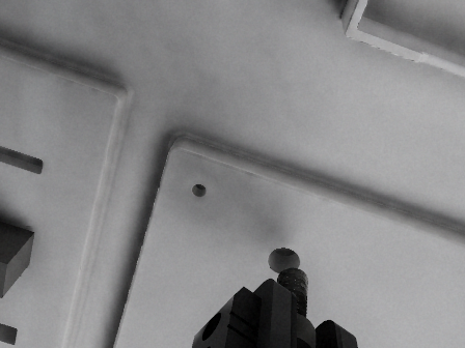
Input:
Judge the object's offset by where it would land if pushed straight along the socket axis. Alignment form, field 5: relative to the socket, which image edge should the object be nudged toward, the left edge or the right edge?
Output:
Left edge
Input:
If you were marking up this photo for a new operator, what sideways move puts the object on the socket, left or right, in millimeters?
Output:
Left, 2.8 mm
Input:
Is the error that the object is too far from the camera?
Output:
No
